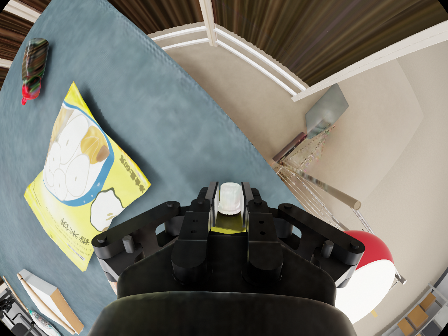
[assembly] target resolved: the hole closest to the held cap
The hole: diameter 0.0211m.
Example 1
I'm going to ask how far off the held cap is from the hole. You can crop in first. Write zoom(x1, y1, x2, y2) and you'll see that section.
zoom(180, 160, 280, 260)
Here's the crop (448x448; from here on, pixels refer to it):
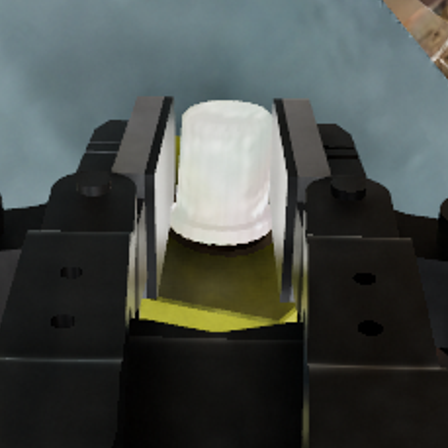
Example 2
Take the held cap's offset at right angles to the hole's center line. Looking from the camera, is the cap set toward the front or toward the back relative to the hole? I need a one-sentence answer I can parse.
It is set toward the front.
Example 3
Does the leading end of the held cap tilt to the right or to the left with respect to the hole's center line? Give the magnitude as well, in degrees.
6 deg right
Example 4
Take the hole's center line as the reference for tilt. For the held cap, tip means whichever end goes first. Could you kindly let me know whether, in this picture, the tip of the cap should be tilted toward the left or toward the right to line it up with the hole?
The tip should be tilted toward the left.
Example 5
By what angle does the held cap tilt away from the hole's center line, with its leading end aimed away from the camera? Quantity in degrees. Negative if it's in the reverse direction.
-14
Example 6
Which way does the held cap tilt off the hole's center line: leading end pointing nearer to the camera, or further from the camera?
nearer
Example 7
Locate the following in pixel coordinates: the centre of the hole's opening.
(219, 216)
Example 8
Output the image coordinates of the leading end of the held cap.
(221, 225)
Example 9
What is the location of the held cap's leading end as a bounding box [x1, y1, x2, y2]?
[168, 205, 273, 247]
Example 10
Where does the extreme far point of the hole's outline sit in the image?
(223, 185)
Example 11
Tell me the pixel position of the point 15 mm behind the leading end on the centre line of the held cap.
(223, 150)
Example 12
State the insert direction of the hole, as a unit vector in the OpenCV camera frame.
[-0.10, 0.89, 0.44]
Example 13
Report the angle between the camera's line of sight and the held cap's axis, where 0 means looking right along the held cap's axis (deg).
66
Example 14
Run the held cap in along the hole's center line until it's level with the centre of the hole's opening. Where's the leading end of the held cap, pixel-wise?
(218, 240)
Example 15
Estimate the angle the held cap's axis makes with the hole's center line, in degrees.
16
